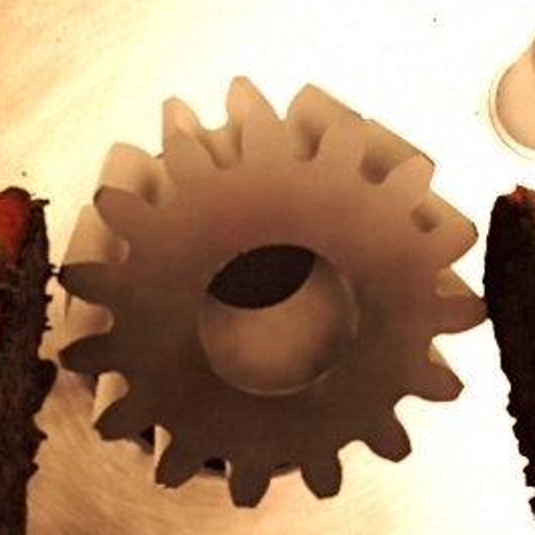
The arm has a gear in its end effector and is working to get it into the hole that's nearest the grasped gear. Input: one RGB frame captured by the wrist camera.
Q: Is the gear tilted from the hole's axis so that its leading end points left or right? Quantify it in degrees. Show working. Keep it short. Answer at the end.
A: Leading end at [253, 249]
20 mm back along its center line: [271, 303]
If it were straight, that would be at [243, 231]
The difference has a component of 26.1 px right
At about 10.01 px/mm, that's 26.1 / 10.01 = 2.6 mm
Its back end leans asin(2.6 / 20) = 7° that way, so its leading end points left
=> 7 degrees left
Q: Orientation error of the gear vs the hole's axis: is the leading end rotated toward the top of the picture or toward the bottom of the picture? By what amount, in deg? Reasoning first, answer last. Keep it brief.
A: Leading end at [253, 249]
20 mm back along its center line: [271, 303]
If it were straight, that would be at [243, 231]
The difference has a component of 71.7 px toward the bottom of the picture
At about 9.9 px/mm, that's 71.7 / 9.9 = 7.2 mm
Its back end leans asin(7.2 / 20) = 21° that way, so its leading end points toward the top of the picture
=> 21 degrees up
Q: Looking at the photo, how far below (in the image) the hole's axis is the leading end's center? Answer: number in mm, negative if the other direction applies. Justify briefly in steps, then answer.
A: Leading end at [253, 249], hole at [240, 305]
Gap along the axis ≈ 24.3 mm
Pushed straight in, it lands at [262, 264]
Its miss has a component of 40.1 px toward the top of the picture
Scale that way ≈ 6.89 px/mm
Offset = 40.1 / 6.89 = 5.8 mm
=> -5.8
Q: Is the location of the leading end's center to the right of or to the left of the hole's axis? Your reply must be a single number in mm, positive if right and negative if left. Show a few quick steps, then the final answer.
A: Leading end at [253, 249], hole at [240, 305]
Gap along the axis ≈ 24.3 mm
Pushed straight in, it lands at [262, 264]
Its miss has a component of 23.6 px right
Scale that way ≈ 6.96 px/mm
Offset = 23.6 / 6.96 = 3.4 mm
=> 3.4
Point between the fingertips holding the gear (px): [273, 272]
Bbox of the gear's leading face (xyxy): [78, 75, 425, 409]
